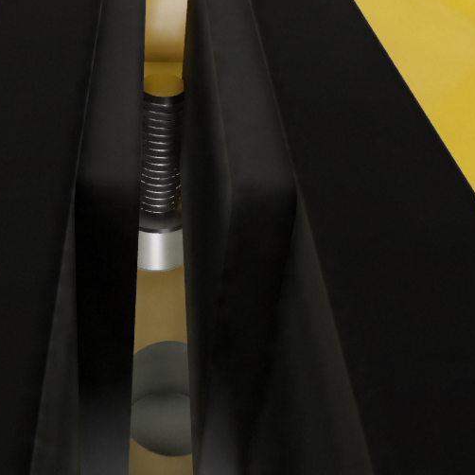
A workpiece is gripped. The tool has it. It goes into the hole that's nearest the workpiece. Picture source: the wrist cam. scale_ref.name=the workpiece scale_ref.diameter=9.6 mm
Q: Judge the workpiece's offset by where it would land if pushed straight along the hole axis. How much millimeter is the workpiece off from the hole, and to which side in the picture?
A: 3.6 mm to the left
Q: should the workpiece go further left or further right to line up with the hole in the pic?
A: further right
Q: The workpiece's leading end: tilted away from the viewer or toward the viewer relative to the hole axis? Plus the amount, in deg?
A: 5 degrees toward
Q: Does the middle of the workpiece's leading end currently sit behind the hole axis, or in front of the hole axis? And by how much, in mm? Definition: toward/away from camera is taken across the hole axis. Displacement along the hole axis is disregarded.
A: 0.9 mm in front
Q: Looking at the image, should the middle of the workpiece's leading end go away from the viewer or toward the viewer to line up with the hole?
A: Away
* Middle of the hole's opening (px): (172, 394)
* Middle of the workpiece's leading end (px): (154, 242)
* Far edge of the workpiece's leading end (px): (157, 213)
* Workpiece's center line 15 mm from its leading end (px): (160, 132)
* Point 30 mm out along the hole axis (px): (186, 237)
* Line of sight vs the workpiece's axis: 47 degrees
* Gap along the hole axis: 29.9 mm
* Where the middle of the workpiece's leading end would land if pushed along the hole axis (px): (145, 398)
